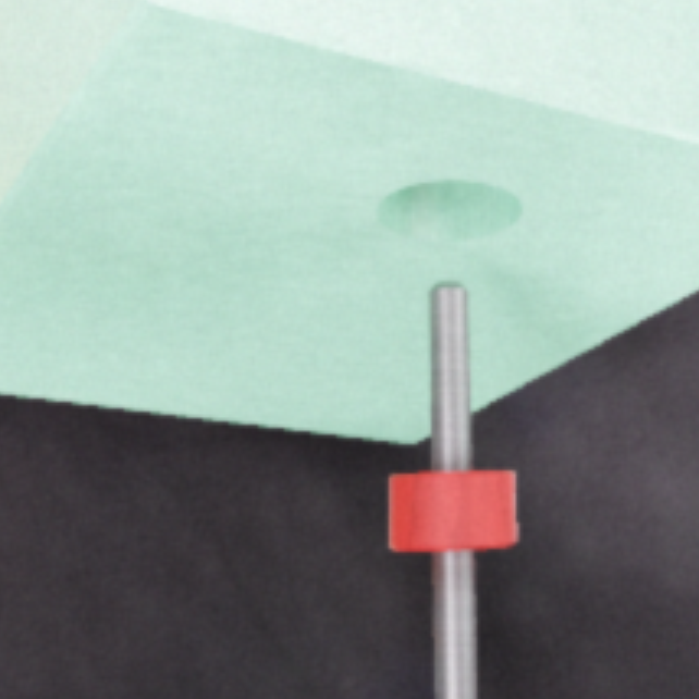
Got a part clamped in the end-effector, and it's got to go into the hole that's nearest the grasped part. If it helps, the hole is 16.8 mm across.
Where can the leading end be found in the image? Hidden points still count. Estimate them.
(448, 283)
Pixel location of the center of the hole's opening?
(449, 212)
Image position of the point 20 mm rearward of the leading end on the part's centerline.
(451, 463)
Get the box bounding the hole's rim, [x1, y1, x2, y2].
[376, 180, 522, 240]
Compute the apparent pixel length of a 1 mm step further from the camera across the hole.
3.6
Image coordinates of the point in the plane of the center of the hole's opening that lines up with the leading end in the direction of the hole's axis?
(447, 221)
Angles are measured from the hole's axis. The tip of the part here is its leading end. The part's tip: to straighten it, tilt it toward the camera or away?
Away, by 14°.
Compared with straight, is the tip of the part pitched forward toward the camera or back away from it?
The tip is pitched forward toward the camera.
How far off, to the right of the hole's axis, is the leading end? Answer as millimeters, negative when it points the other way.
-0.2
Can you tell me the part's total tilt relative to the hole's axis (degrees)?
14 degrees
